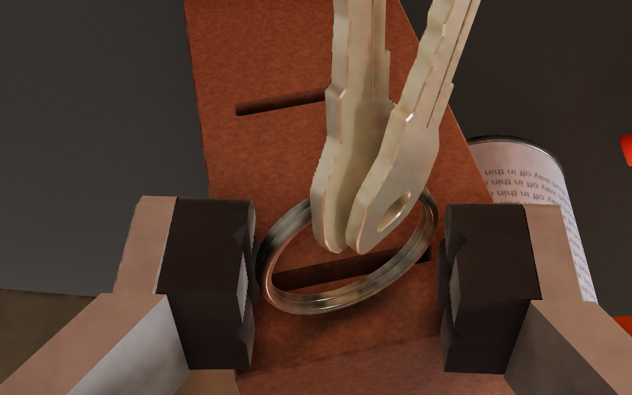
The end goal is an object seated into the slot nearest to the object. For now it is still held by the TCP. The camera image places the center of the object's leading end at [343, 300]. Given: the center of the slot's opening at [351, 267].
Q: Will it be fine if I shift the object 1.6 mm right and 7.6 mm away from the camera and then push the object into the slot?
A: Not yet. Swing the object's back end 6° left, pivoting on its leading end. Turn it 12° clockwise, as seen from its back end. Then make that move, and push it straight in.
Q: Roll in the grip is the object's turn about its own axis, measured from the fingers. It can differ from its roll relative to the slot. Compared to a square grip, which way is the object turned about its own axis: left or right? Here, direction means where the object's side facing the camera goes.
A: right
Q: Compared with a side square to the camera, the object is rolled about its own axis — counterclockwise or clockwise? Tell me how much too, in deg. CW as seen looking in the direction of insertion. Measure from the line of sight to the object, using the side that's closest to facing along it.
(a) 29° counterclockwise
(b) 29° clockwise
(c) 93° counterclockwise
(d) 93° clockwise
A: a
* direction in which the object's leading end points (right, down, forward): [-0.06, 0.62, 0.78]
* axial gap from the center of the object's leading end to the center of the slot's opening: 2.0 mm
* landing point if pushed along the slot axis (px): [344, 307]
